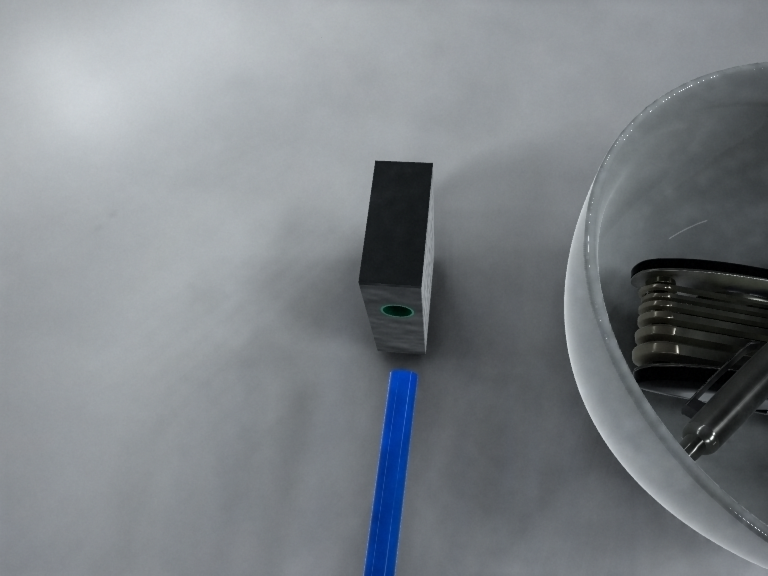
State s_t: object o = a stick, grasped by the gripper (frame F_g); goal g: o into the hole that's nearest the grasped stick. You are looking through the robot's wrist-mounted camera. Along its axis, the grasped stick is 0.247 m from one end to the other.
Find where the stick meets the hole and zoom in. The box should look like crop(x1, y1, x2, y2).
crop(270, 250, 520, 500)
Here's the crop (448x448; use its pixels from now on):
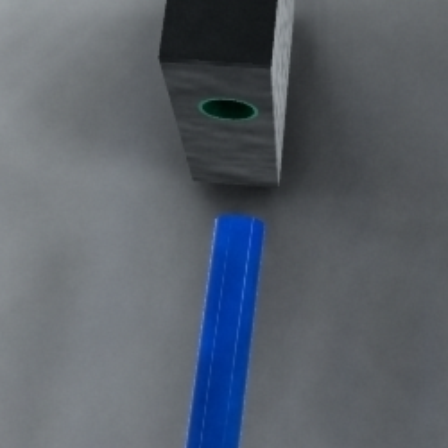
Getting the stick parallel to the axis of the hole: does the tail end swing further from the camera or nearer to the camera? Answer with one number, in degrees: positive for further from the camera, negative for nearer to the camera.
0
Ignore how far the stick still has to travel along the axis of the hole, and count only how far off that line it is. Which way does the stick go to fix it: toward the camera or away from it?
Away from the camera, 3.5 mm.
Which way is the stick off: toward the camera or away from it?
Toward the camera, 3.5 mm.
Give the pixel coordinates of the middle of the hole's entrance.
(228, 109)
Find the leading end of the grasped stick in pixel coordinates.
(240, 222)
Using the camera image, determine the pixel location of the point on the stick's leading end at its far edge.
(239, 229)
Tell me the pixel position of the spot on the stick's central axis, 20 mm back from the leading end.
(226, 346)
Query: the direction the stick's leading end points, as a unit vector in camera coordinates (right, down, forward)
[0.13, -0.91, 0.40]
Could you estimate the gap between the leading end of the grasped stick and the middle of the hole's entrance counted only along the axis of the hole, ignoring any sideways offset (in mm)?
20.8
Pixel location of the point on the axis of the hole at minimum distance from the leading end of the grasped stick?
(215, 225)
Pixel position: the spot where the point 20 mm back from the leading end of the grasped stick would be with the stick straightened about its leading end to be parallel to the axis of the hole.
(228, 346)
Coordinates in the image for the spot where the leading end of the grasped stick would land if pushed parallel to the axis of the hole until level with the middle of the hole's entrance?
(252, 104)
